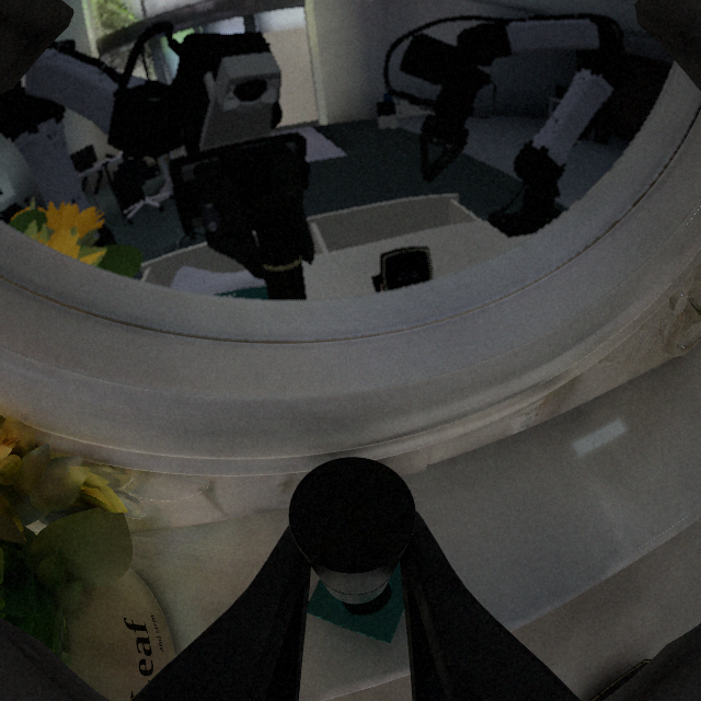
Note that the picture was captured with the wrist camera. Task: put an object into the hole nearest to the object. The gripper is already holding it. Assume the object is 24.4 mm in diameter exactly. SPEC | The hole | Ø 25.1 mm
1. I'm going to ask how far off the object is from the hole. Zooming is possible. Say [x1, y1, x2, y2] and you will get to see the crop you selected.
[300, 490, 460, 650]
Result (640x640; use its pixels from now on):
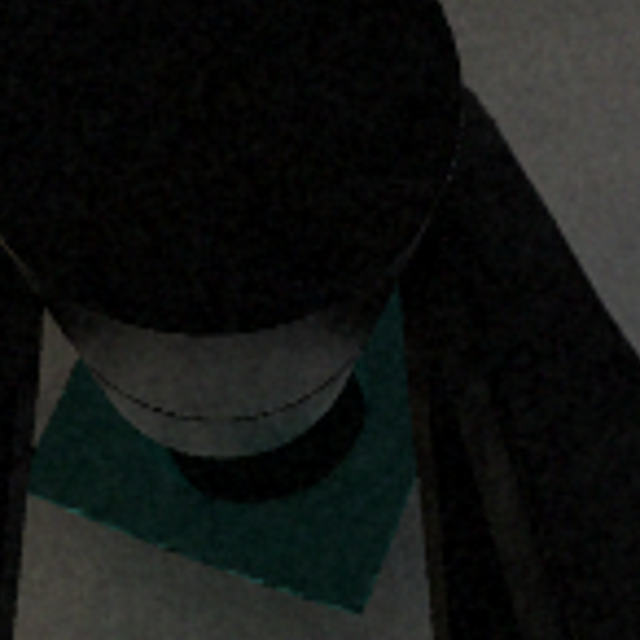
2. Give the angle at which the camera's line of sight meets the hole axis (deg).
8 deg
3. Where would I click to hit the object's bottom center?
[223, 335]
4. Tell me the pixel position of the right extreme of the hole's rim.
[369, 385]
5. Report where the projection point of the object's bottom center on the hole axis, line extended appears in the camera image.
[236, 367]
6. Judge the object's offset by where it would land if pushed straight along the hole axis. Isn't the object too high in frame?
Yes
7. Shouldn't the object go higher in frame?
No
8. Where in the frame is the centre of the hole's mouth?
[248, 390]
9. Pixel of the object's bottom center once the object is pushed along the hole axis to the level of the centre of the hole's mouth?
[237, 362]
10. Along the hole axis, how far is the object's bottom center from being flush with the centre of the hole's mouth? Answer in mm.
Hard to tell when looking along the axis: about 5 to 22 mm. A look from the side would settle it.
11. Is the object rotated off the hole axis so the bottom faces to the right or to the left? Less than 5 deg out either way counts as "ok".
ok
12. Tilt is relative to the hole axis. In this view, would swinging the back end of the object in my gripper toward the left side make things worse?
No
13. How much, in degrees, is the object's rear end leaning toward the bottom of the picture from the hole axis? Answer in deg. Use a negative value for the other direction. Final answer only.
0
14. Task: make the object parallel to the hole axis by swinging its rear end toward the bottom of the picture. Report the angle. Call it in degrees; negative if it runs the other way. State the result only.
0
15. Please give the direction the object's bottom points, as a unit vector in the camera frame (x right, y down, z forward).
[0.02, 0.71, 0.70]
